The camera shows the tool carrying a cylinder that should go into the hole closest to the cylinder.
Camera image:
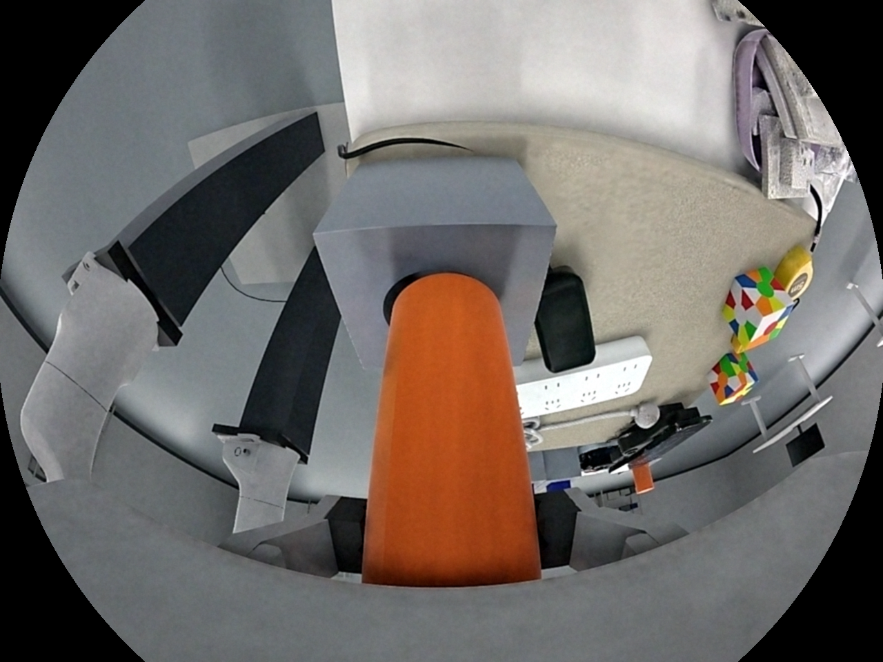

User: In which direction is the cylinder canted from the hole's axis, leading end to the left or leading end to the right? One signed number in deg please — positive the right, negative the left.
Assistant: 0
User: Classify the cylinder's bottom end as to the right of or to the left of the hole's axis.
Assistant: Right
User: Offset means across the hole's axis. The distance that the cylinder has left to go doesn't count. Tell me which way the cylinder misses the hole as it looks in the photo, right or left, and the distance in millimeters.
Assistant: Right, 3.5 millimeters
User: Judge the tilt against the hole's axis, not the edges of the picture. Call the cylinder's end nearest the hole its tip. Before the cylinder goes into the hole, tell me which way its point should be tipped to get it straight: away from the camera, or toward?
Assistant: Toward
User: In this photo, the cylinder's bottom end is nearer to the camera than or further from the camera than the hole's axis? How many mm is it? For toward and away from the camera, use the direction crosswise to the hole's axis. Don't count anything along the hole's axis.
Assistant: Nearer, 4.4 mm
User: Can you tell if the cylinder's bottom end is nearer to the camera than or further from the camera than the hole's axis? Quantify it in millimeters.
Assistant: Nearer, 4.4 mm
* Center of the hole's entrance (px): (438, 312)
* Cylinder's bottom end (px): (446, 316)
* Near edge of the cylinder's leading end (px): (446, 272)
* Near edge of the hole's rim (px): (437, 268)
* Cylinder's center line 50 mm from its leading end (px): (449, 426)
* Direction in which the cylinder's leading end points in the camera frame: [0.00, -0.71, 0.70]
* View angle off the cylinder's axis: 43°
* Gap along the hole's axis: 6.7 mm
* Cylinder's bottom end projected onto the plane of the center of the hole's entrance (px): (446, 305)
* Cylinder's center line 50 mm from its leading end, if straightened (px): (449, 430)
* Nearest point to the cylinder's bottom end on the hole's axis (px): (438, 324)
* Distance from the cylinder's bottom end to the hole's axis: 5.6 mm
